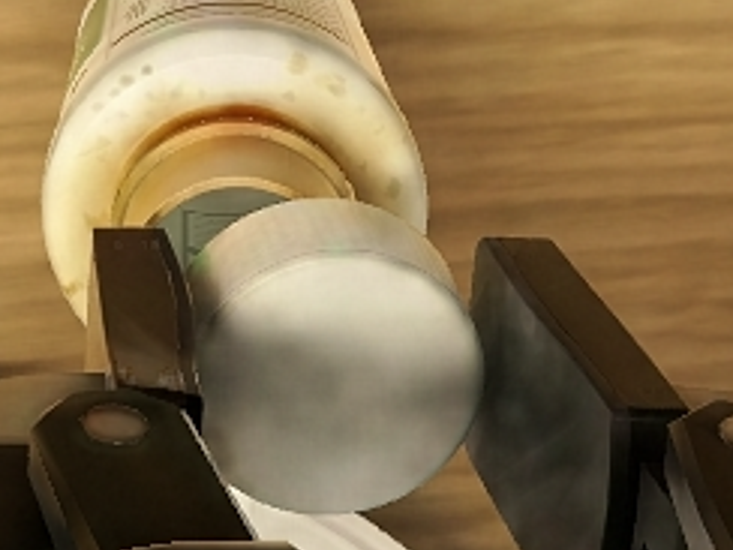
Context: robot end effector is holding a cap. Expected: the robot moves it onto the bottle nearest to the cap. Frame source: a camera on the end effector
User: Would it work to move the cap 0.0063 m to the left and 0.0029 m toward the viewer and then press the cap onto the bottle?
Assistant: No. Swing the cap's tail end 6 degrees to the left and 7 degrees toward the viewer, pivoting on its leading end. Then make that move, and push it straight on.
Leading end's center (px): (311, 329)
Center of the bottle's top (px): (239, 285)
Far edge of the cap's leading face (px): (325, 456)
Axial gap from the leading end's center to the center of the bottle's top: 0.0058 m
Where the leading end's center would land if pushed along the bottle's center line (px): (307, 305)
